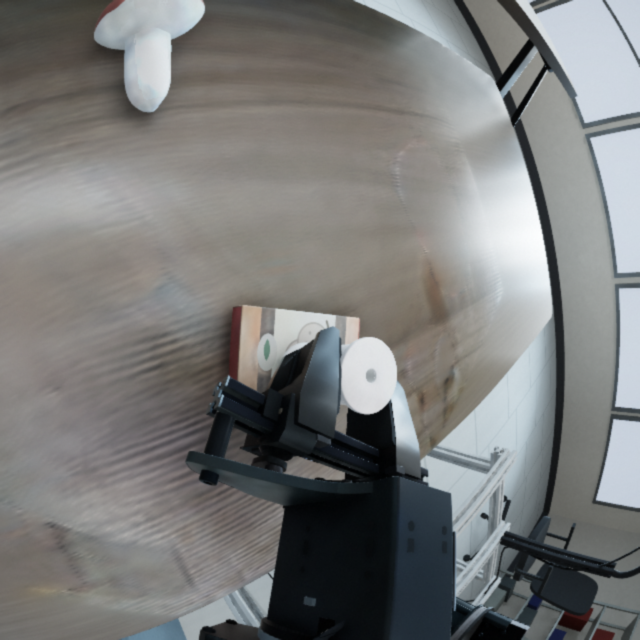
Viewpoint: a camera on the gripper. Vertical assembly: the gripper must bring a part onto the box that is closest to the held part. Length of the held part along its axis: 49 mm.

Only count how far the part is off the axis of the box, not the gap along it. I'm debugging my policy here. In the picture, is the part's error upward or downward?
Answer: Downward
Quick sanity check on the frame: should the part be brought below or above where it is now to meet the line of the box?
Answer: Above
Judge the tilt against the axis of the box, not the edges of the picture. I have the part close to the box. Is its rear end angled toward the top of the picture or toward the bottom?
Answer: Top
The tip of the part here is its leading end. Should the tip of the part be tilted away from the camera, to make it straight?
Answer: No
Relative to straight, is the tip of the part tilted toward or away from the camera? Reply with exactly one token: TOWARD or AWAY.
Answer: AWAY
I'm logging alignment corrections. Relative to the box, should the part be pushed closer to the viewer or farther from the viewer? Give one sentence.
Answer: It should be pushed farther from the viewer.
